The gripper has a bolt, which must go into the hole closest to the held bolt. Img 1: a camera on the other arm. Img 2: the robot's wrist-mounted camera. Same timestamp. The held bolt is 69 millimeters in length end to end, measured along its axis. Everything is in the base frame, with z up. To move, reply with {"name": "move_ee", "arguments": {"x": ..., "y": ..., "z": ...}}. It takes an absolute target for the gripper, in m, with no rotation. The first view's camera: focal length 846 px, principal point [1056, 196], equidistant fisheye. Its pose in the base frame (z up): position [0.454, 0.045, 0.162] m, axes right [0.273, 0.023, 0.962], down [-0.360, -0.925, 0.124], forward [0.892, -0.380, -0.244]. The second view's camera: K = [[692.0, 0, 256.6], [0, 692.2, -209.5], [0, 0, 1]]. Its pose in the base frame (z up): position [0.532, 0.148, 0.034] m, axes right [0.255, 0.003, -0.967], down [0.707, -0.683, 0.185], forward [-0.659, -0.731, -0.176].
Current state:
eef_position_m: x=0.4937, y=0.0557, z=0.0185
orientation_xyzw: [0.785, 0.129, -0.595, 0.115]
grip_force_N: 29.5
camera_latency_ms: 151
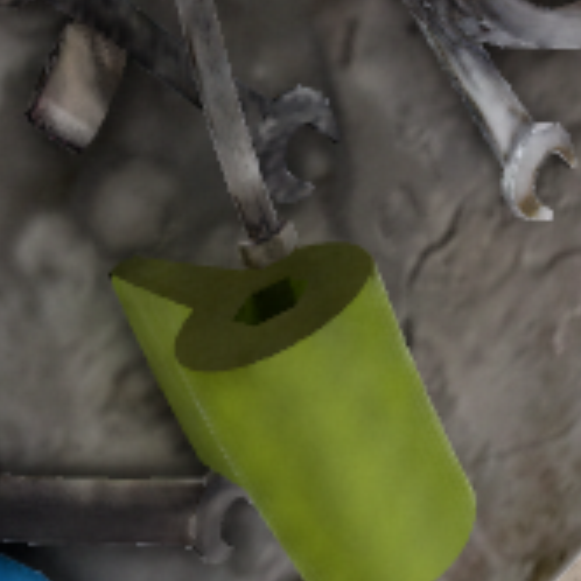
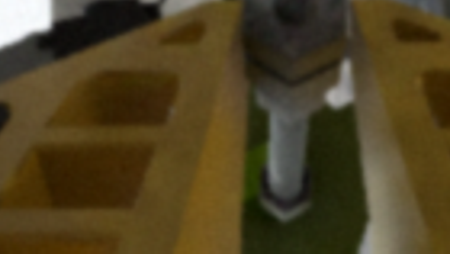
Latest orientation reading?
[0.785, 0.129, -0.595, 0.115]
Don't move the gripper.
{"name": "move_ee", "arguments": {"x": 0.4937, "y": 0.0557, "z": 0.0185}}
